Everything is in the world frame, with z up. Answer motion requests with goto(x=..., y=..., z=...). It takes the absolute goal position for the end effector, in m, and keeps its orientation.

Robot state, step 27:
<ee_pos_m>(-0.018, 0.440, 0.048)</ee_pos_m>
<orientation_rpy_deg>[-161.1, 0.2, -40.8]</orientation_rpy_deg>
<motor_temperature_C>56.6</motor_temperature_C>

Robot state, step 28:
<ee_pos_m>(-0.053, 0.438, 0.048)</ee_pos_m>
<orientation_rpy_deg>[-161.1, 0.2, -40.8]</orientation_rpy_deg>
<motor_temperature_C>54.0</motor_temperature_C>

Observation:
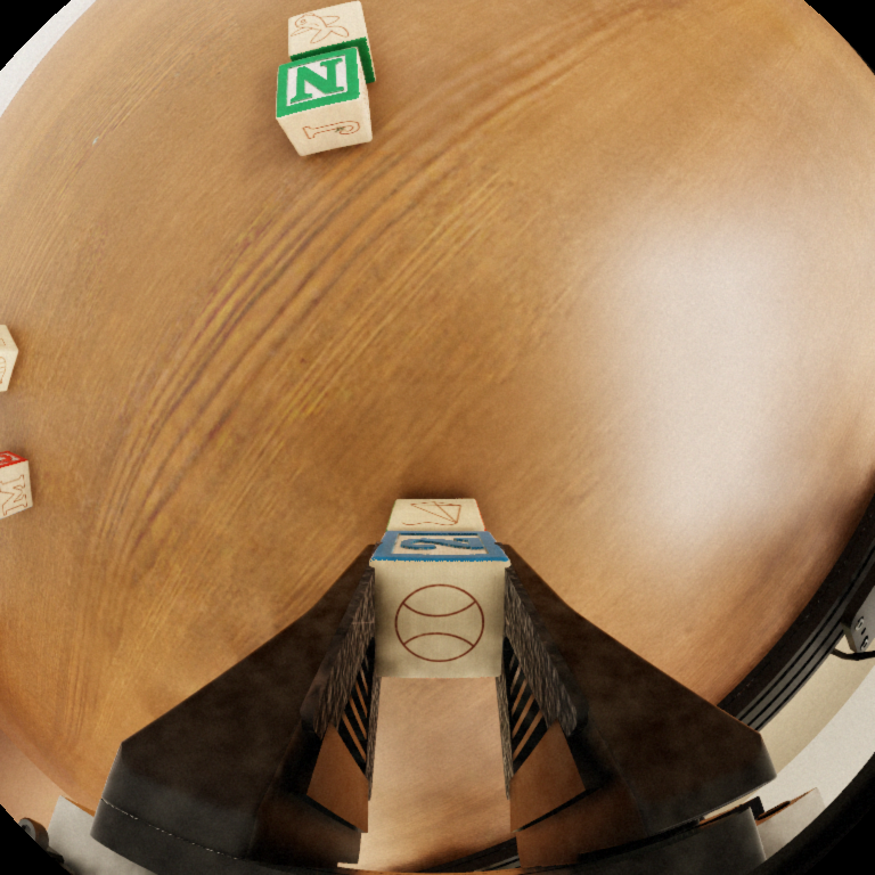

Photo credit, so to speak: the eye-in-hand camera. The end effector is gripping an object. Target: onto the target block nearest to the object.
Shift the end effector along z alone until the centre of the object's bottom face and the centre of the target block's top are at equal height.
goto(x=-0.053, y=0.438, z=0.041)

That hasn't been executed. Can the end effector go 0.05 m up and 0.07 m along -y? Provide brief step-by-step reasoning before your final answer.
Now at (-0.053, 0.438, 0.048)
Move by (0.000, -0.070, 0.050)
x: -0.053 + 0.000 = -0.053
y: 0.438 - 0.070 = 0.368
z: 0.048 + 0.050 = 0.098
Final answer: goto(x=-0.053, y=0.368, z=0.098)

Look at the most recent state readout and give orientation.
[-161.1, 0.2, -40.8]
